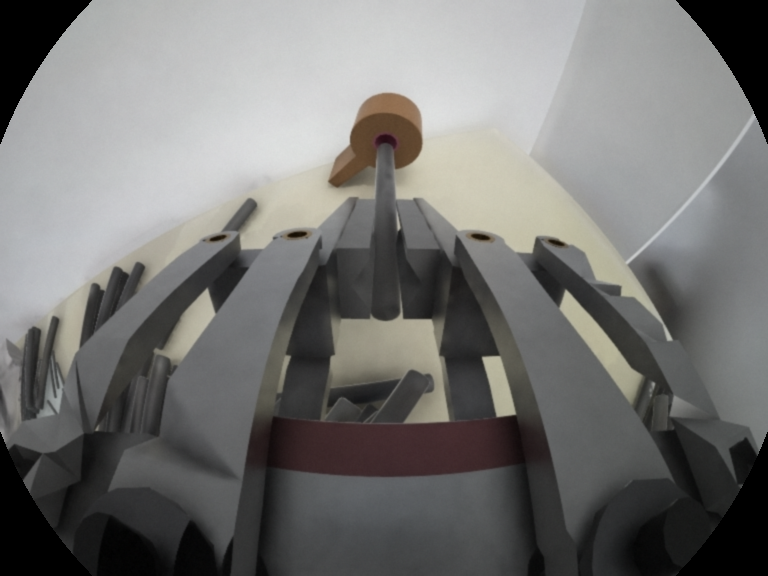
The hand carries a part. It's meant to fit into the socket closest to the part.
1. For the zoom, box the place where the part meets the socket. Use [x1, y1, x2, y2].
[340, 100, 440, 200]
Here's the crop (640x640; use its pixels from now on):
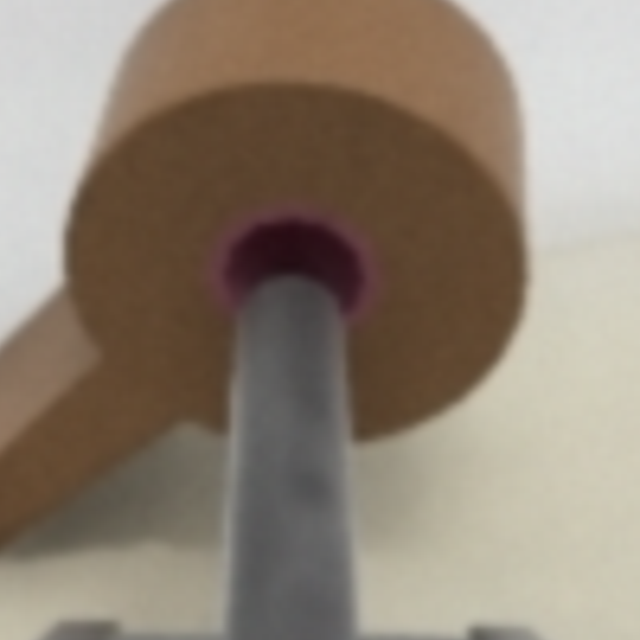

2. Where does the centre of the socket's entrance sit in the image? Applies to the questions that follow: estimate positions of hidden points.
[294, 276]

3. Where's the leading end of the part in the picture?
[289, 315]

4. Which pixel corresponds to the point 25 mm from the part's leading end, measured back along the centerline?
[290, 420]

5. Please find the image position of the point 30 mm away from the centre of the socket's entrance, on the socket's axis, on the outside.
[270, 440]

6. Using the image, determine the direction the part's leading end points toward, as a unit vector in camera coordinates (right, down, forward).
[0.00, -0.79, 0.61]

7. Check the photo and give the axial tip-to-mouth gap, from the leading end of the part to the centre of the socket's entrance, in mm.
7.4

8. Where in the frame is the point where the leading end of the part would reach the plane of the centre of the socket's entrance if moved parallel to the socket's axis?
[295, 278]

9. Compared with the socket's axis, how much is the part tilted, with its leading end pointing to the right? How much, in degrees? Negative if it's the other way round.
-3.3

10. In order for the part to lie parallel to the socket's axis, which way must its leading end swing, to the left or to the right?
Right

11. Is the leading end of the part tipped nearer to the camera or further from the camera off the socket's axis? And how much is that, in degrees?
10.9 degrees further

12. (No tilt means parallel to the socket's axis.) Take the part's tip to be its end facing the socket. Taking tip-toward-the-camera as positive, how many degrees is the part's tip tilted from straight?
-10.9 degrees
